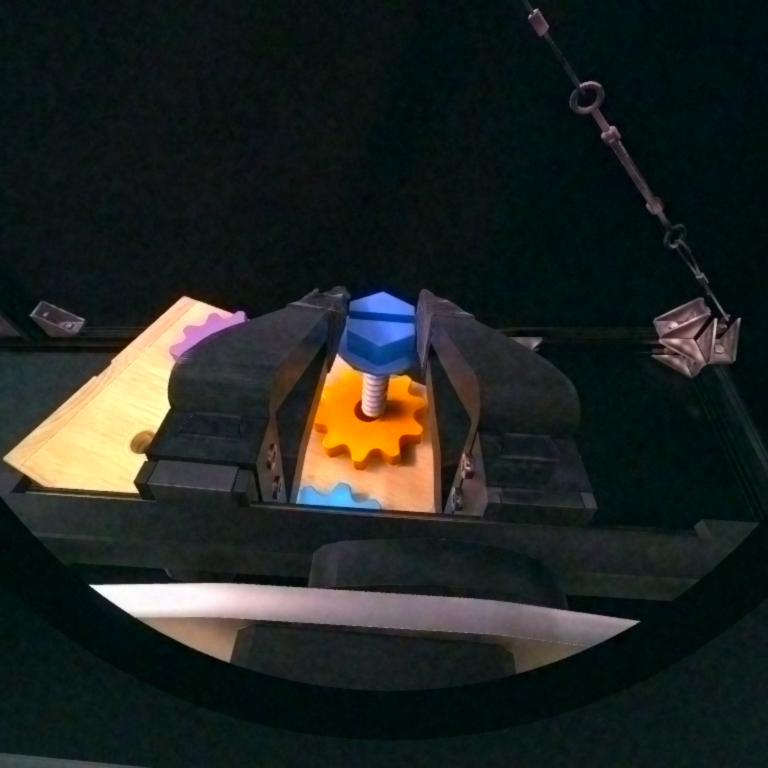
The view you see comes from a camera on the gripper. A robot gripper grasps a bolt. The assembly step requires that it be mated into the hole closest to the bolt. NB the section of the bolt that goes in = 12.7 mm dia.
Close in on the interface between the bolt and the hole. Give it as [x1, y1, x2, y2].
[330, 330, 430, 430]
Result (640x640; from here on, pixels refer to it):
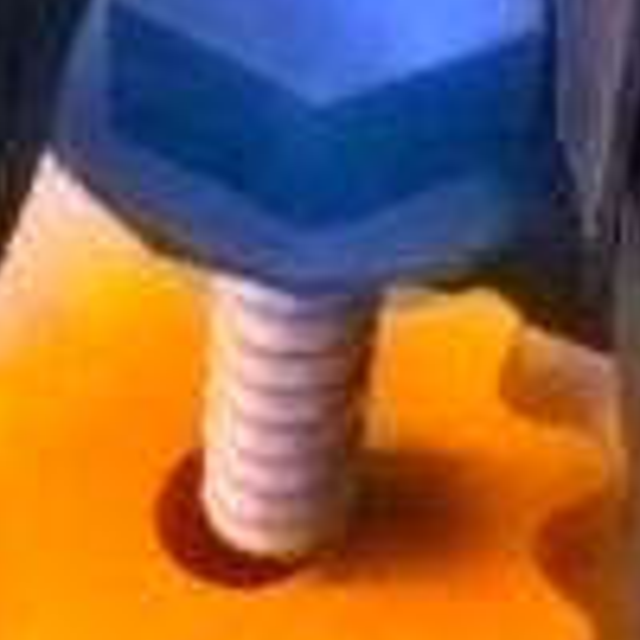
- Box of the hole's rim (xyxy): [155, 432, 340, 587]
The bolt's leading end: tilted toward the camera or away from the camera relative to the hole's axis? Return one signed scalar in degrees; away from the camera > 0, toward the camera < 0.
1
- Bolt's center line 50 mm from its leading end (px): (323, 27)
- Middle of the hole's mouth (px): (248, 508)
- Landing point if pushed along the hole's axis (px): (280, 504)
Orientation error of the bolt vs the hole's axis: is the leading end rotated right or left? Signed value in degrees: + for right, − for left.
-7
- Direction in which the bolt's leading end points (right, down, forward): [-0.07, 0.59, 0.80]
